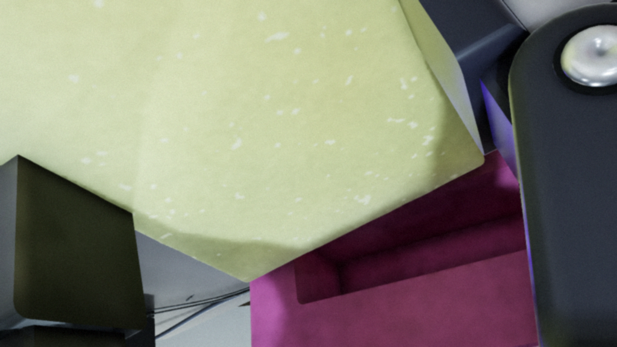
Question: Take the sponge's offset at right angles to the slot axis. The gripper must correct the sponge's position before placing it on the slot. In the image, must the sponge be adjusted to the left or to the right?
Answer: To the right
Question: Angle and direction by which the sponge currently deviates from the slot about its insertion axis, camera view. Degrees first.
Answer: 11.0° counterclockwise
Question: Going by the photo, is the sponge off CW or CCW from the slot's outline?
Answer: It's off 11.0° CCW.
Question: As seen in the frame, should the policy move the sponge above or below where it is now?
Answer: Below
